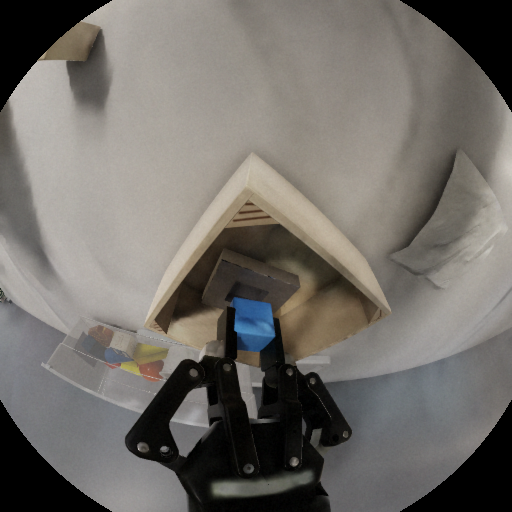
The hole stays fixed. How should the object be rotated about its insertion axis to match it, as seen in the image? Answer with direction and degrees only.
clockwise 5.7 degrees

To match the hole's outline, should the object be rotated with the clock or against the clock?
with

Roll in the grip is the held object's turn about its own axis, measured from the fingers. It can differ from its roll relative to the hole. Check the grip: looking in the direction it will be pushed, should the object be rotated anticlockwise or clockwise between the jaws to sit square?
It should be rotated clockwise between the jaws.

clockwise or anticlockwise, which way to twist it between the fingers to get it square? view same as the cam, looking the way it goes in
clockwise

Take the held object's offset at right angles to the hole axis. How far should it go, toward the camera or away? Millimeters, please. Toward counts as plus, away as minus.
-5.1 mm

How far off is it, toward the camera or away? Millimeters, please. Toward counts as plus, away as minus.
+5.1 mm

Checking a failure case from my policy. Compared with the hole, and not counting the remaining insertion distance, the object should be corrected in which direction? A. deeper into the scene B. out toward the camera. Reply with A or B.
A

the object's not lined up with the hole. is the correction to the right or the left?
to the left

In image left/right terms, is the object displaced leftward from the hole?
No

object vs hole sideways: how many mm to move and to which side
1.4 mm, left

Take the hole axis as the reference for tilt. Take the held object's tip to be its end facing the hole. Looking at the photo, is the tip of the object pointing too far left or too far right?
It's pointing too far left.

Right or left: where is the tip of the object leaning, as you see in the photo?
left
